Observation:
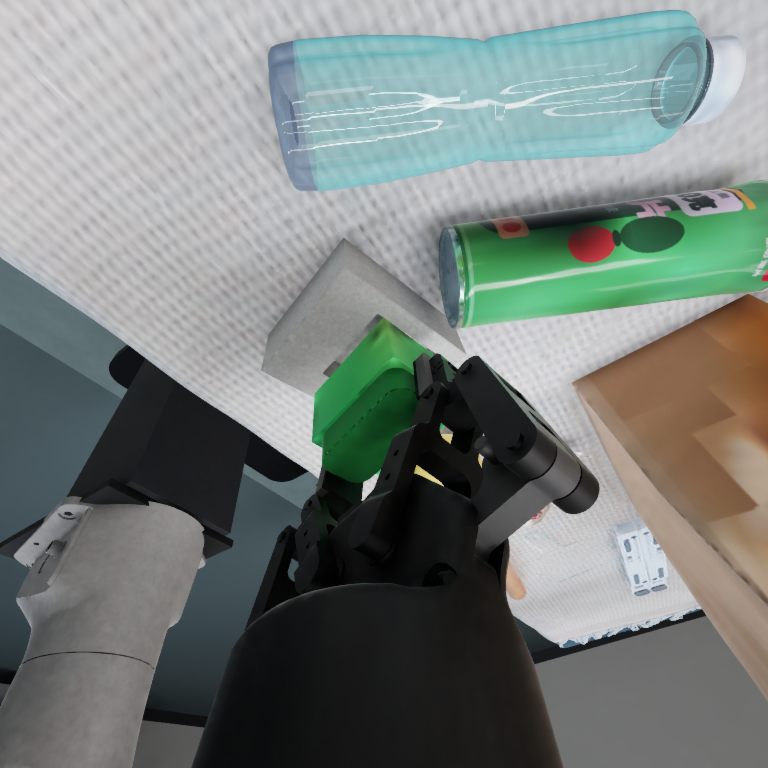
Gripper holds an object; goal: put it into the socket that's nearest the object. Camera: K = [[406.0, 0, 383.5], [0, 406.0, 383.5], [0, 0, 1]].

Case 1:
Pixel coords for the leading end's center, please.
[389, 385]

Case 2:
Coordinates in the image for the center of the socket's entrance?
[382, 366]

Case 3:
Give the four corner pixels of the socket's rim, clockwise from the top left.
[377, 313], [443, 358], [387, 409], [322, 373]

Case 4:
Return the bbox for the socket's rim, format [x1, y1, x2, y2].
[322, 313, 443, 409]

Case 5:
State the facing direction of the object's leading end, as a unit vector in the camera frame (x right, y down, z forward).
[-0.11, -0.57, 0.82]

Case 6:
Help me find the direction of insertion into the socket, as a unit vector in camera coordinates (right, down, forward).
[-0.10, -0.65, 0.75]

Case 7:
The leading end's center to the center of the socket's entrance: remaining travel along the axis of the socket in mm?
55 mm

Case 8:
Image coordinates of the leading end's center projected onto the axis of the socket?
[391, 420]

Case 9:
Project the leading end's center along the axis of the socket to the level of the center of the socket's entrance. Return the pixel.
[380, 332]

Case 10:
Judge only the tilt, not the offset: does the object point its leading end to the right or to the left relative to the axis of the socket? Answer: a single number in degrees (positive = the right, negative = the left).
-1

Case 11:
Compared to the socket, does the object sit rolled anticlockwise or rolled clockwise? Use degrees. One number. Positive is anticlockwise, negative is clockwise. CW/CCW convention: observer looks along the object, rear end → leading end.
-1

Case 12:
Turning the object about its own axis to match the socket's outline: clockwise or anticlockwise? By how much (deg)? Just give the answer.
1° anticlockwise

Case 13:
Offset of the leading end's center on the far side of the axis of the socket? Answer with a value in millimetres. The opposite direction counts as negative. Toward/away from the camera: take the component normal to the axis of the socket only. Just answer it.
-29

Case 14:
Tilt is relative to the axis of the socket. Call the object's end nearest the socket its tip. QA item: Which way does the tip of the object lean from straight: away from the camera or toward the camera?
The tip leans 6° away from the camera.

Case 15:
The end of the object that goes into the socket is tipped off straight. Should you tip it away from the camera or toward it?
toward
